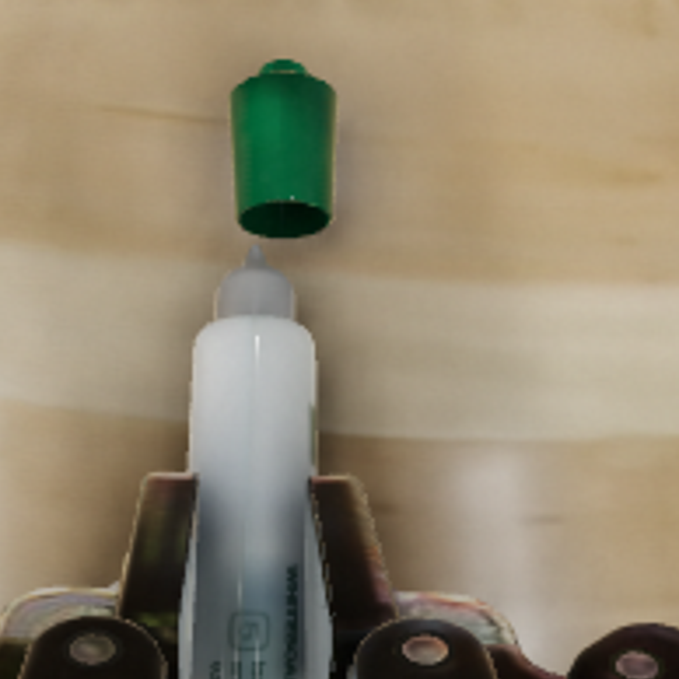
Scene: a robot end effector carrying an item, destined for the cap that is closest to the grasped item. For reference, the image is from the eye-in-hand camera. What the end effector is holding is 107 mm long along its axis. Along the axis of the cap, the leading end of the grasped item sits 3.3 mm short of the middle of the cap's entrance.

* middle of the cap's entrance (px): [284, 220]
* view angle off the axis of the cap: 65°
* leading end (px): [255, 245]
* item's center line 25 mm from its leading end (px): [253, 399]
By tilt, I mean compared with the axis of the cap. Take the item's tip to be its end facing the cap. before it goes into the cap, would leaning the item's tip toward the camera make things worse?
no
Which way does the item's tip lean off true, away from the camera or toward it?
Away
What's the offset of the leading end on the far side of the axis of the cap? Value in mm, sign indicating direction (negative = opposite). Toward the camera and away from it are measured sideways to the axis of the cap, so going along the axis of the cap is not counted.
2
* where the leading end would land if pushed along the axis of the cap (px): [255, 226]
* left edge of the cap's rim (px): [239, 220]
